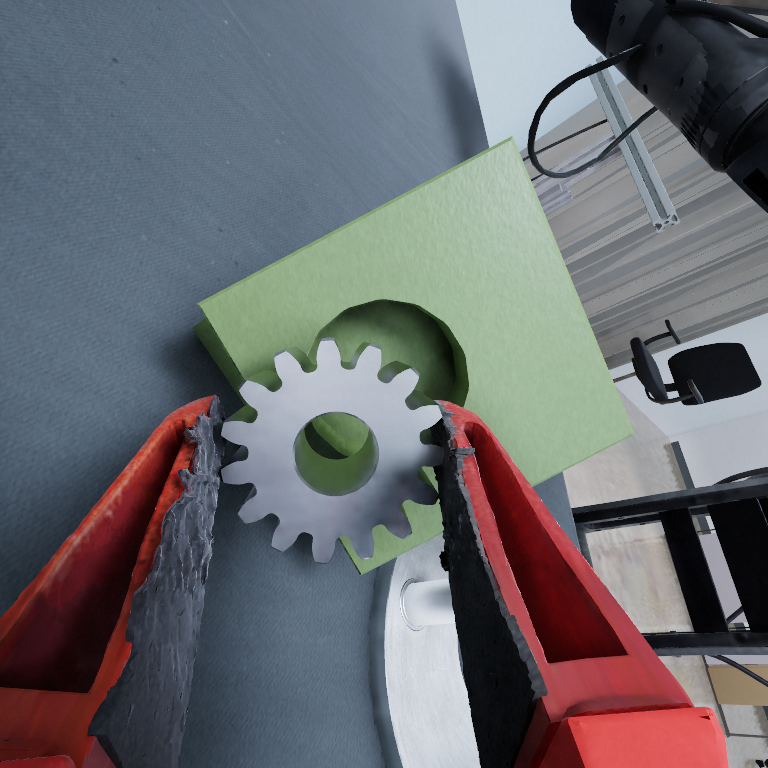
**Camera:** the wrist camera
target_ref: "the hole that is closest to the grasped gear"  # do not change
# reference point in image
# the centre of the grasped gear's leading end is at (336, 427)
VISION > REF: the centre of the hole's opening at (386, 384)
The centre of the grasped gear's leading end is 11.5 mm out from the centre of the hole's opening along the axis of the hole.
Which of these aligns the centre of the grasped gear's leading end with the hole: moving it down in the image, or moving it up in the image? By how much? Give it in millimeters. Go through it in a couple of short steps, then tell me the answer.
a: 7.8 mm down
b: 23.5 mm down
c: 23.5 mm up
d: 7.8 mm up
Leading end at (336, 427), hole at (386, 384)
Gap along the axis ≈ 11.5 mm
Pushed straight in, it lands at (337, 415)
Its miss has a component of 29.3 px down in the image
Scale that way ≈ 3.75 px/mm
Offset = 29.3 / 3.75 = 7.8 mm
Answer: d
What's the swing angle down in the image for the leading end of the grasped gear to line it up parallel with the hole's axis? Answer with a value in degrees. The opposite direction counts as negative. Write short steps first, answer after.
Leading end at (336, 427)
20 mm back along its center line: (336, 447)
If it were straight, that would be at (335, 457)
The difference has a component of 9.6 px up in the image
At about 4.88 px/mm, that's 9.6 / 4.88 = 2.0 mm
Its back end leans asin(2.0 / 20) = 6° that way, so its leading end points down in the image
Answer: -6
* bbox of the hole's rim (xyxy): [301, 299, 468, 463]
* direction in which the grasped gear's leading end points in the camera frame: [-0.09, -0.10, 0.99]
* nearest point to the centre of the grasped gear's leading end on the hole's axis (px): (390, 394)
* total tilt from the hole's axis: 6°
